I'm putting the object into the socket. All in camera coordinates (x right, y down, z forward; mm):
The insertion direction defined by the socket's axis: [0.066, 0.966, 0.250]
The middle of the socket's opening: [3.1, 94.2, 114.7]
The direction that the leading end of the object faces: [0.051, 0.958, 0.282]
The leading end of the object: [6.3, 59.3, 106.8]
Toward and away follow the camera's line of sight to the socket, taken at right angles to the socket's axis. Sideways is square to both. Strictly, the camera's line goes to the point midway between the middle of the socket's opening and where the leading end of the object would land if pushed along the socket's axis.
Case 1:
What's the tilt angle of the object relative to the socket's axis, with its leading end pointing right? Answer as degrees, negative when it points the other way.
-1

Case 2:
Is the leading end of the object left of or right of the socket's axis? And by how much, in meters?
0.0056 m right

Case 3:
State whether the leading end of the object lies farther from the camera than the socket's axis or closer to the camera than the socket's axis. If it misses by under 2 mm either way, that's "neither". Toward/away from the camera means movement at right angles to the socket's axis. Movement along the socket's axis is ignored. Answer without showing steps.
neither

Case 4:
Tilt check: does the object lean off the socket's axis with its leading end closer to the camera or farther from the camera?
Farther
